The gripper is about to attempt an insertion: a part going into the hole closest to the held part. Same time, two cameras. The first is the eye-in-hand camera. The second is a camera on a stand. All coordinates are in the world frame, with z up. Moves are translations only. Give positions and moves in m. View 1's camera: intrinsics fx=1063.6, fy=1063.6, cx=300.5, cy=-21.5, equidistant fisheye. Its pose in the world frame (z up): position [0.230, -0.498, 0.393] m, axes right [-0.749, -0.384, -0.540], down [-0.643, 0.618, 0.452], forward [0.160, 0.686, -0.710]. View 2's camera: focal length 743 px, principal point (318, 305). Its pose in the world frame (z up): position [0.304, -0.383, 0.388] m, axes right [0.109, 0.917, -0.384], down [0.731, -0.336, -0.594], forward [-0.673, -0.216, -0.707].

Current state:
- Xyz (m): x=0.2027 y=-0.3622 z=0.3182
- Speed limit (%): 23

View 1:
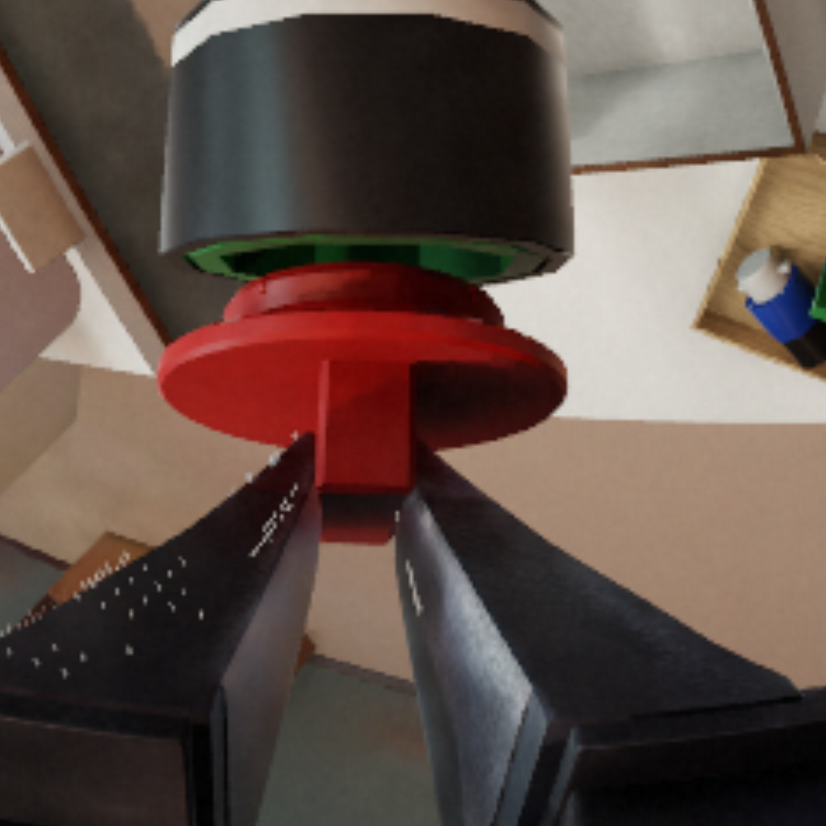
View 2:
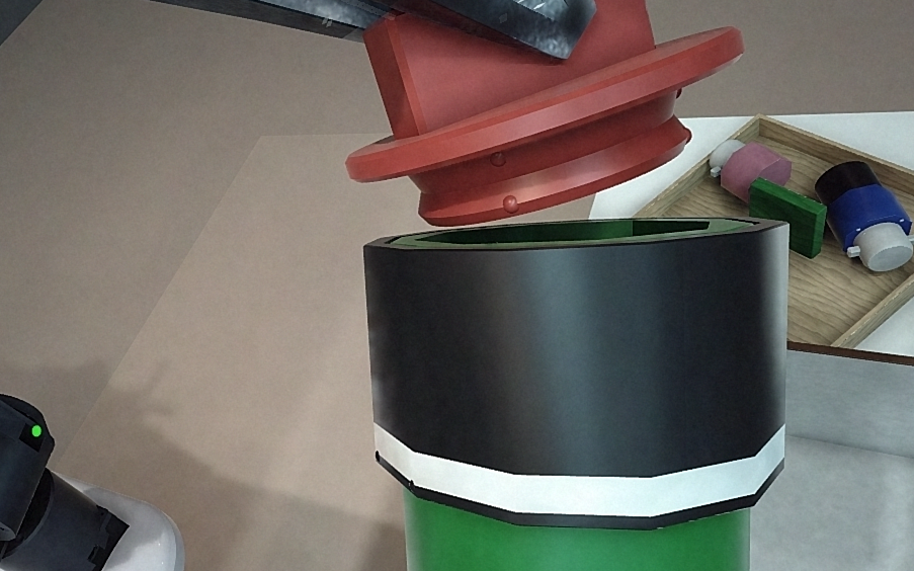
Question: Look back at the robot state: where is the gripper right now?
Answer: x=0.2027 y=-0.3622 z=0.3182
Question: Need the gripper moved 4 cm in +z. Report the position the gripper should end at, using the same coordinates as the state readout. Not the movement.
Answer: x=0.2027 y=-0.3622 z=0.3582
